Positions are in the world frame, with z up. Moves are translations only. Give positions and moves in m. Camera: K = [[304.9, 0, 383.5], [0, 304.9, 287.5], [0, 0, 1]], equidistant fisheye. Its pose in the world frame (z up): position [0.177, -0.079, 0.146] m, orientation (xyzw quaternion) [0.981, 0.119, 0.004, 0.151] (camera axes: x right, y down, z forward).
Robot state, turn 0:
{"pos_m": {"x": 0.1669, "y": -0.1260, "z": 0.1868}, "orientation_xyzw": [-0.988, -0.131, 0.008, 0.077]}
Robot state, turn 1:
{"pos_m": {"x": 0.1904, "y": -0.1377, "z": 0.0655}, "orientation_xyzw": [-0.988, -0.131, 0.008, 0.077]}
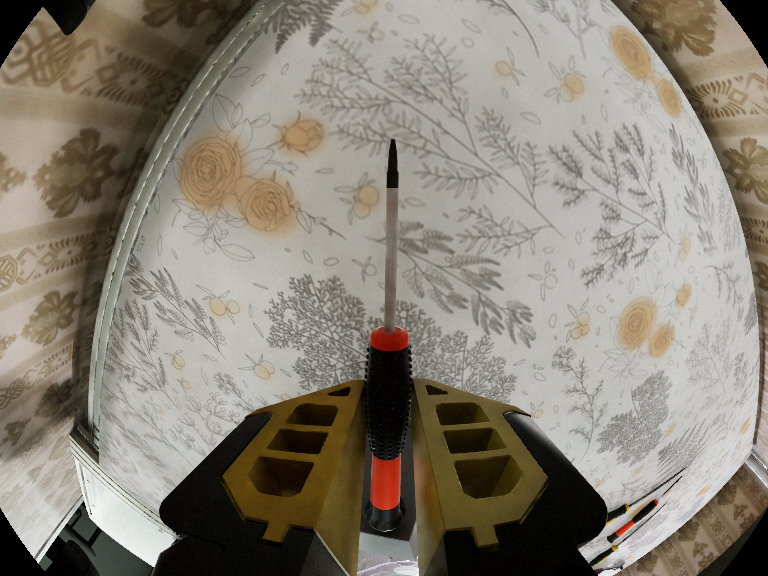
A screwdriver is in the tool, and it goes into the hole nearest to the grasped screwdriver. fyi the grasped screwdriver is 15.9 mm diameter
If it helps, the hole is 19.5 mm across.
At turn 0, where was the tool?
{"x": 0.1669, "y": -0.1260, "z": 0.1868}
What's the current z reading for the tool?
0.0655 m
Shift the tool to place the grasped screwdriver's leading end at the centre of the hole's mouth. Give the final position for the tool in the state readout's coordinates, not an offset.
{"x": 0.1910, "y": -0.1401, "z": 0.0591}
